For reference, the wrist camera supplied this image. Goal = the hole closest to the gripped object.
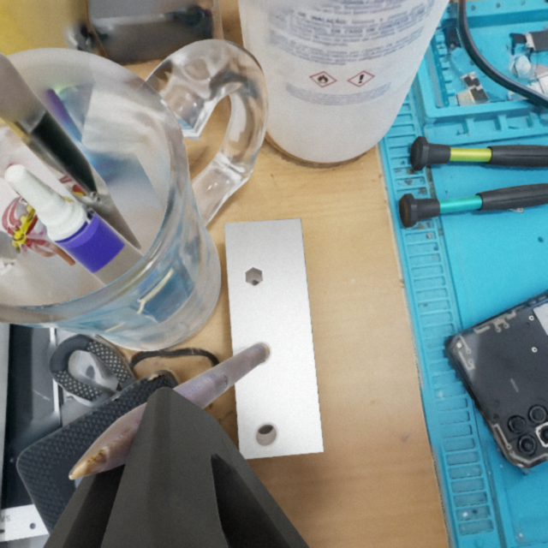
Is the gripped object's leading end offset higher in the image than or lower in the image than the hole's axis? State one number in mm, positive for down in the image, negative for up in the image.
0
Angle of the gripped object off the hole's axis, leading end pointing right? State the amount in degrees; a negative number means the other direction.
11
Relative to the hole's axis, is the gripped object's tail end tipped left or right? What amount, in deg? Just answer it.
11° left
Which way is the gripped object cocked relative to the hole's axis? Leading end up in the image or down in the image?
Up
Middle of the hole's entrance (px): (259, 353)
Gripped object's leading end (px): (260, 352)
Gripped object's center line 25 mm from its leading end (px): (246, 361)
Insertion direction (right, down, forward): [-0.03, 0.19, 0.98]
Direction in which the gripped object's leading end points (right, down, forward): [0.16, 0.04, 0.99]
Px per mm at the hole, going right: 2.4
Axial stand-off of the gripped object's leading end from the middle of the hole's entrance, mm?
Unclear from nearly end-on: about 12 to 33 mm. A side view would settle it.
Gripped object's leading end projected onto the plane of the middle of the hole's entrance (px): (260, 353)
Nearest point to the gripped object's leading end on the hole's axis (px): (260, 352)
